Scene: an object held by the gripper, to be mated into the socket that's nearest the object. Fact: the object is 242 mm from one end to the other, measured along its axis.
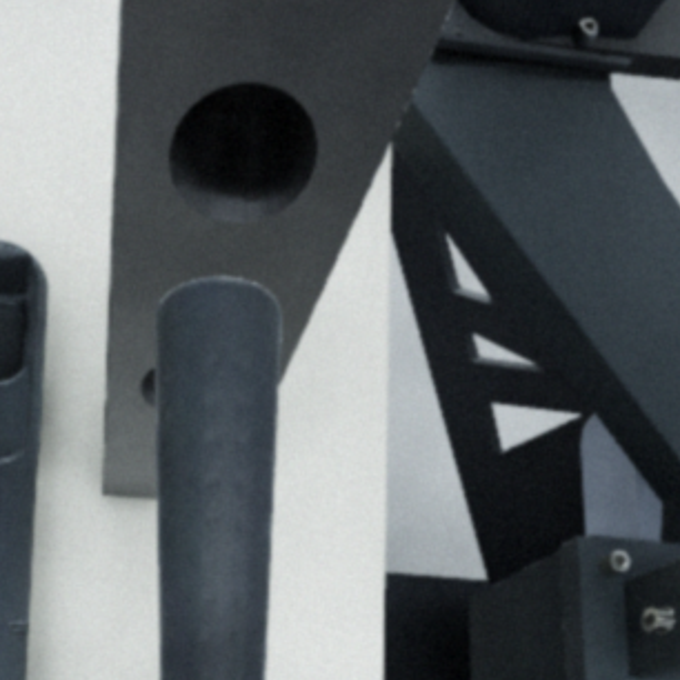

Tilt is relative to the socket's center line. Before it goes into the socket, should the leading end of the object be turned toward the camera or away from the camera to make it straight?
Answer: away
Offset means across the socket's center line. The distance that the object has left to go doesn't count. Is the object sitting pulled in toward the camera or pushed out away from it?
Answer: Pulled in toward the camera, 2.9 mm.
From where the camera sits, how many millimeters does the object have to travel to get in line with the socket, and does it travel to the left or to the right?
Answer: 4.6 mm, to the right
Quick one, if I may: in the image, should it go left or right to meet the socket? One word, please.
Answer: right
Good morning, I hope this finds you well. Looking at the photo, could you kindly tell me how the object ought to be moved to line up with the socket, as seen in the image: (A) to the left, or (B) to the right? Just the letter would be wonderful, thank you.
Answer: B
